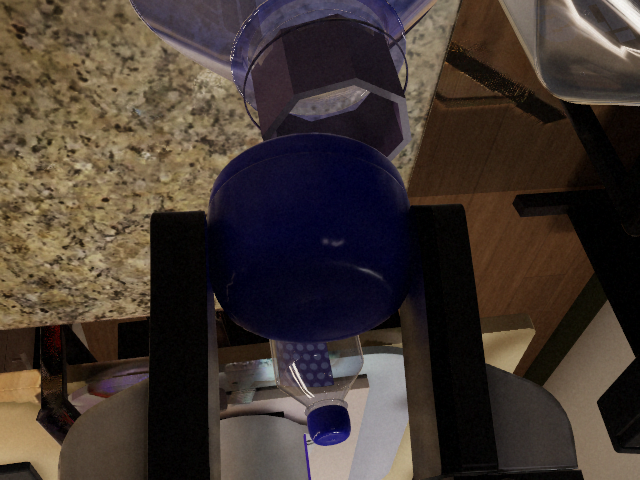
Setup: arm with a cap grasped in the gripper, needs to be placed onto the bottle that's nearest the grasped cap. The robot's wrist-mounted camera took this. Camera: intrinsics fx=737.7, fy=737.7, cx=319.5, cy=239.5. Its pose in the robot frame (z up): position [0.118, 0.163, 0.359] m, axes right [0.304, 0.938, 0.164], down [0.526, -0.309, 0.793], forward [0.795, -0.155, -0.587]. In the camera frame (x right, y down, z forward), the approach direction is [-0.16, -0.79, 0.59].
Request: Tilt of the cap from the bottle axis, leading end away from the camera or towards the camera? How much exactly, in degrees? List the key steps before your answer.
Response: Leading end at x=307, y=195
20 mm back along its center line: x=314, y=302
If it were straight, that would be at x=328, y=299
The difference has a component of 0.2 px away from the camera
At about 3.59 px/mm, that's 0.2 / 3.59 = 0.1 mm
Its back end leans asin(0.1 / 20) = 0° that way
Answer: 0°
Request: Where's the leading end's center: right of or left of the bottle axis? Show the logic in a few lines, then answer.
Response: Leading end at x=307, y=195, bottle at x=338, y=138
Gap along the axis ≈ 11.8 mm
Pushed straight on, it lands at x=296, y=143
Its miss has a component of 42.2 px left
Scale that way ≈ 5.83 px/mm
Offset = 42.2 / 5.83 = 7.2 mm
Answer: left
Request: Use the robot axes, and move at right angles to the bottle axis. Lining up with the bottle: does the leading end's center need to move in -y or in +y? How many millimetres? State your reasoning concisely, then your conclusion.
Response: Move right ≈ 7.2 mm, along [0.16, 0.99, 0.00]
Move away from the camera ≈ 1.2 mm, along [0.99, -0.16, 0.00]
y: 7.2 × 0.99 + 1.2 × -0.16 = 6.9 mm
Answer: 6.9 mm +y
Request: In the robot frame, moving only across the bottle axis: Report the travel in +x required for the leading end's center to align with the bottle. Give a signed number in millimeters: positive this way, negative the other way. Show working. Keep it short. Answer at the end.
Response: Move right ≈ 7.2 mm, along [0.16, 0.99, 0.00]
Move away from the camera ≈ 1.2 mm, along [0.99, -0.16, 0.00]
x: 7.2 × 0.16 + 1.2 × 0.99 = 2.3 mm
Answer: 2.3
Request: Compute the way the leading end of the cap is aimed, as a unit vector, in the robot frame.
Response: [0.01, 0.10, -0.99]
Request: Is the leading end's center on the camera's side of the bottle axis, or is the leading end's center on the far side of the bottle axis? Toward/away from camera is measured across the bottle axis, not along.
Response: camera's side
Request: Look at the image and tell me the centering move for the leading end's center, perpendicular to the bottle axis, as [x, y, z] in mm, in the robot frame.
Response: [2.3, 7.0, 0.0]
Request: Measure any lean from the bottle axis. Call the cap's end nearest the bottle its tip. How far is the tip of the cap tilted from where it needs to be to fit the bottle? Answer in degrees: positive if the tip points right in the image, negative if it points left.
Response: +6°
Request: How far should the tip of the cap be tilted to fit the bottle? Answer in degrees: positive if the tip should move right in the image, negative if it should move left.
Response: -6°
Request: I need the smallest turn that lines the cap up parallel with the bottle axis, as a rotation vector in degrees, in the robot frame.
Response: [-6, 1, 0]
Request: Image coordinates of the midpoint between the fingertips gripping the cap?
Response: x=309, y=228
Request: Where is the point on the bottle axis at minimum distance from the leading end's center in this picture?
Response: x=351, y=190
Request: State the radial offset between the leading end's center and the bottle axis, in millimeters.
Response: 7.3
